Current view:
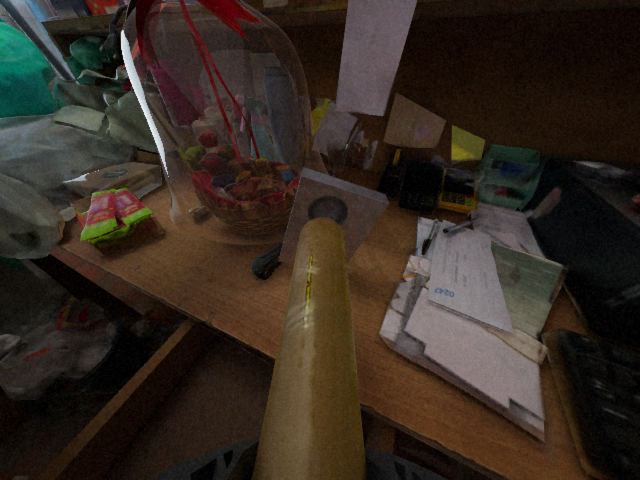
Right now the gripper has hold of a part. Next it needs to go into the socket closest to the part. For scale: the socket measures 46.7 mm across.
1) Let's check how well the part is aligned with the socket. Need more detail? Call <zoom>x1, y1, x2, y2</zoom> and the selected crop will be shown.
<zoom>180, 120, 510, 450</zoom>
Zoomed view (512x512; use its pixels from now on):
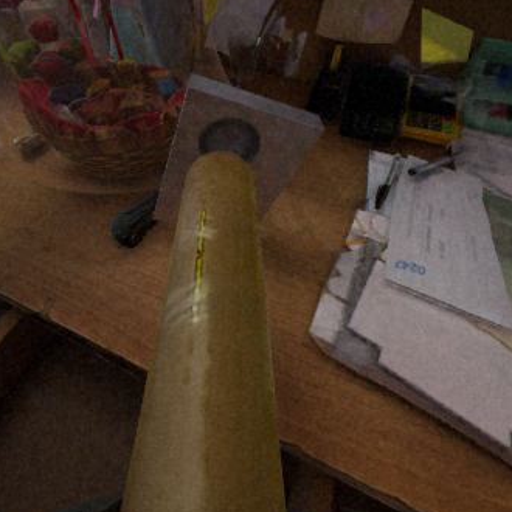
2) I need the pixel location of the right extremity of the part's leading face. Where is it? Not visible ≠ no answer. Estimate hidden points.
(252, 178)
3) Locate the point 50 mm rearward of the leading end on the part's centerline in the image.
(217, 239)
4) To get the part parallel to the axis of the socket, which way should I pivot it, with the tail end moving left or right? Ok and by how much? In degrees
0°
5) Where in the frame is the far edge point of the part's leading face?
(220, 200)
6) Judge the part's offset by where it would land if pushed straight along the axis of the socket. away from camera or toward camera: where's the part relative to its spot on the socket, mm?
toward camera, 6 mm
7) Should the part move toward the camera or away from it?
away
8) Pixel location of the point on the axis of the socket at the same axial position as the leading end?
(228, 184)
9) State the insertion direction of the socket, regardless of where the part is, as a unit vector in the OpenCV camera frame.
[0.03, -0.70, 0.72]
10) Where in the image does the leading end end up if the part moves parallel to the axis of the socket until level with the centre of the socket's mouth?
(222, 138)
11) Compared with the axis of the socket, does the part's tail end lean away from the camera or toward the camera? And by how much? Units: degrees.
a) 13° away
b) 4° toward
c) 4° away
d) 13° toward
b
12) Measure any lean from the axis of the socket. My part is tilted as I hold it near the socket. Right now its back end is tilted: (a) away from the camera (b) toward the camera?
b
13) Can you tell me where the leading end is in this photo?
(220, 177)
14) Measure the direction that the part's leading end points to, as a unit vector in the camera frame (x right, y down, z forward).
[0.04, -0.65, 0.76]
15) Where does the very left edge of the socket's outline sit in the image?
(198, 144)
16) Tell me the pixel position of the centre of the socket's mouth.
(229, 145)
